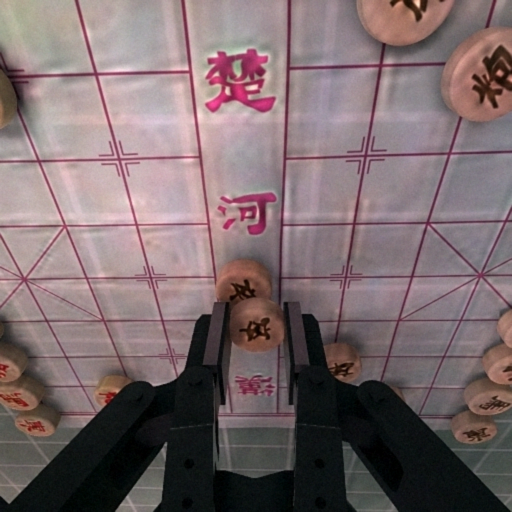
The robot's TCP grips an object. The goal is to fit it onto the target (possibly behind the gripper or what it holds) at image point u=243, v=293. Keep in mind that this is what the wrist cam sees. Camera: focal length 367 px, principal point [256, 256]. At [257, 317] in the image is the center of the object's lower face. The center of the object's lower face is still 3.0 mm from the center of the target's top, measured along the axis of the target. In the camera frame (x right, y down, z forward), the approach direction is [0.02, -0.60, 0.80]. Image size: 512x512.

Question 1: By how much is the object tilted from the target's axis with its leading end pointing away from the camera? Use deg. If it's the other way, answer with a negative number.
5

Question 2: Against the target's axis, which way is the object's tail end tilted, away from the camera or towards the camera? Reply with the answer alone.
Towards

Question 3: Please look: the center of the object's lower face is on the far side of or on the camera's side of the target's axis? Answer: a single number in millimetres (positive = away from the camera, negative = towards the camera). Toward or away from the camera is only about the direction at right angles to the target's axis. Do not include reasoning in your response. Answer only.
11
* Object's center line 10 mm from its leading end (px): [257, 333]
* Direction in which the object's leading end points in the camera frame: [0.01, -0.53, 0.85]
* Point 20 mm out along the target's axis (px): [241, 328]
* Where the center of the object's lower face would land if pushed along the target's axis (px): [257, 312]
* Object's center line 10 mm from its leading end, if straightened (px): [256, 334]
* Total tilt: 5°
